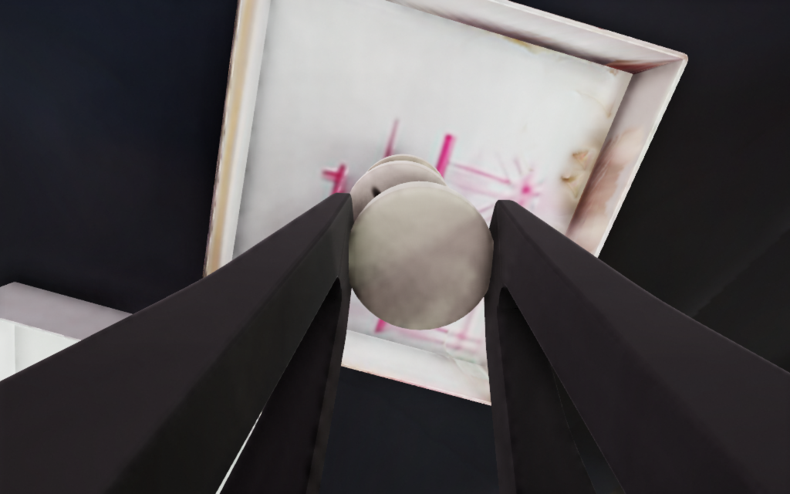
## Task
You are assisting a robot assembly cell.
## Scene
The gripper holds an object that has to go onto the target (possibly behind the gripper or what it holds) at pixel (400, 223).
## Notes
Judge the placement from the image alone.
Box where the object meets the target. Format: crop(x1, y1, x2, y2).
crop(290, 110, 570, 390)
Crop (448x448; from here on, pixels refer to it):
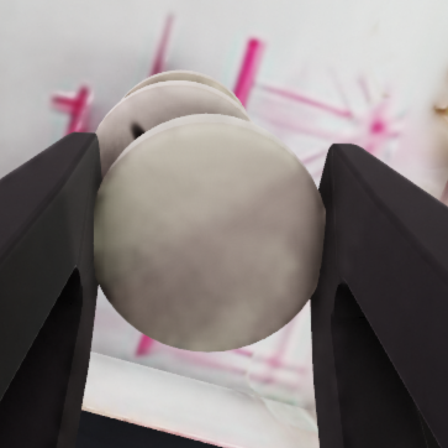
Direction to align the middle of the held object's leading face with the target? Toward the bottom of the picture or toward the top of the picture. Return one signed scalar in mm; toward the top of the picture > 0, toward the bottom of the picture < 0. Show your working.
Leading end at [206, 219], target at [176, 181]
Gap along the axis ≈ 10.2 mm
Pushed straight on, it lands at [205, 198]
Its miss has a component of 17.4 px toward the bottom of the picture
Scale that way ≈ 6.91 px/mm
Offset = 17.4 / 6.91 = 2.5 mm
So: 2.5
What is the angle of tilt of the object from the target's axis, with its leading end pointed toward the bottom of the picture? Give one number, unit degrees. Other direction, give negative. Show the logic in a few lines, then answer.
Leading end at [206, 219]
10 mm back along its center line: [206, 244]
If it were straight, that would be at [207, 245]
The difference has a component of 1.6 px toward the top of the picture
At about 8.71 px/mm, that's 1.6 / 8.71 = 0.2 mm
Its rear end leans asin(0.2 / 10) = 1° that way, so its leading end points toward the bottom of the picture
So: 1
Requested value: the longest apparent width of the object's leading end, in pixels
211
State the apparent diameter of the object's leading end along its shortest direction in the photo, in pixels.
203
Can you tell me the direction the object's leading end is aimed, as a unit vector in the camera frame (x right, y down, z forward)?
[0.06, -0.27, 0.96]
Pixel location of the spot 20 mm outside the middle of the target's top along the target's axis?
[169, 222]
